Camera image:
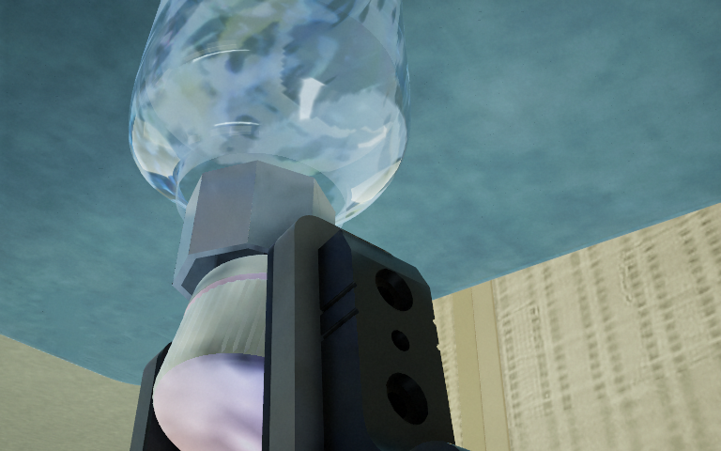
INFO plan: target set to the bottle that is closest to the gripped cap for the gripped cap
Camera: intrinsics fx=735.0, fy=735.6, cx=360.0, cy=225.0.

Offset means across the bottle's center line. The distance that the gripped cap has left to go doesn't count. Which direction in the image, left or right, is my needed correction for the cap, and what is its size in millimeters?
Left, 6.1 mm

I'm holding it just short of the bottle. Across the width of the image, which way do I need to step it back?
To the left.

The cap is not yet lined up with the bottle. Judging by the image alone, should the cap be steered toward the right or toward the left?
Toward the left

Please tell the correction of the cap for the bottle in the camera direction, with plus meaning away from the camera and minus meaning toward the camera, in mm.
-0.6 mm

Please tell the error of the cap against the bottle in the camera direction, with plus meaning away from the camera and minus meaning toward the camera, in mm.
+0.6 mm

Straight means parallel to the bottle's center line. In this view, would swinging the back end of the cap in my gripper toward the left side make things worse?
Yes

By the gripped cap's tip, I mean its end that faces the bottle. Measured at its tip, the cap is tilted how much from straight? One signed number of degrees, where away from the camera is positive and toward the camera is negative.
+15°
